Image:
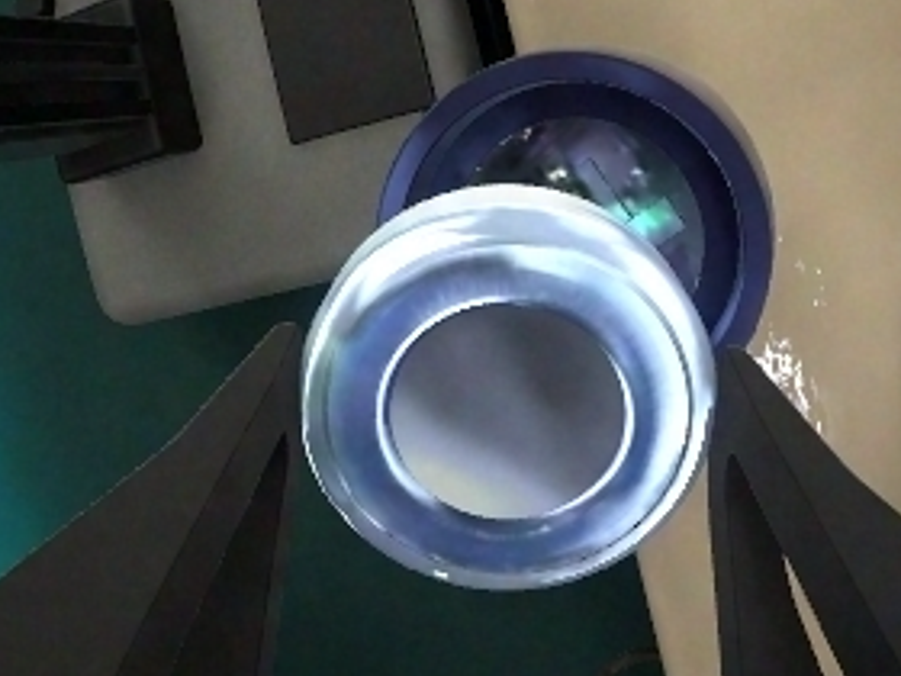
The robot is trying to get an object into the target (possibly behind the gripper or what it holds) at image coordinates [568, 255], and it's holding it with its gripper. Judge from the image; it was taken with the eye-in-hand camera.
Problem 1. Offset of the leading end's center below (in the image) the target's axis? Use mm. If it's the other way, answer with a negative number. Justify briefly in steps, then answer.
Leading end at (507, 378), target at (568, 255)
Gap along the axis ≈ 28.9 mm
Pushed straight in, it lands at (537, 333)
Its miss has a component of 78.5 px toward the bottom of the picture
Scale that way ≈ 5.49 px/mm
Offset = 78.5 / 5.49 = 14.3 mm
Answer: +14.3

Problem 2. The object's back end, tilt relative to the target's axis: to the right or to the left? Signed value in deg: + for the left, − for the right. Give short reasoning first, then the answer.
Leading end at (507, 378)
10 mm back along its center line: (507, 404)
If it were straight, that would be at (493, 398)
The difference has a component of 13.4 px to the right
At about 6.89 px/mm, that's 13.4 / 6.89 = 1.9 mm
Its back end leans asin(1.9 / 10) = 11° that way, so its leading end points to the left
Answer: -11

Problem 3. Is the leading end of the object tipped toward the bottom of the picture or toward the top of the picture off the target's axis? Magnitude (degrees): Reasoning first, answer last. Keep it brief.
Leading end at (507, 378)
10 mm back along its center line: (507, 404)
If it were straight, that would be at (493, 398)
The difference has a component of 6.7 px toward the bottom of the picture
At about 6.65 px/mm, that's 6.7 / 6.65 = 1.0 mm
Its back end leans asin(1.0 / 10) = 6° that way, so its leading end points toward the top of the picture
Answer: up, 6°

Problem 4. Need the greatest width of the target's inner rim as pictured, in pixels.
348 px

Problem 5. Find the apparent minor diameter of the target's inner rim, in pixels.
337 px

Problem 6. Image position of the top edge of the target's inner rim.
(568, 77)

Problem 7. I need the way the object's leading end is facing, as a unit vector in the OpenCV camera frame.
[-0.06, -0.25, 0.97]

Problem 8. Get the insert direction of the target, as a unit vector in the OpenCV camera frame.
[0.13, -0.15, 0.98]

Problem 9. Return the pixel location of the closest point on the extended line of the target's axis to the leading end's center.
(543, 287)
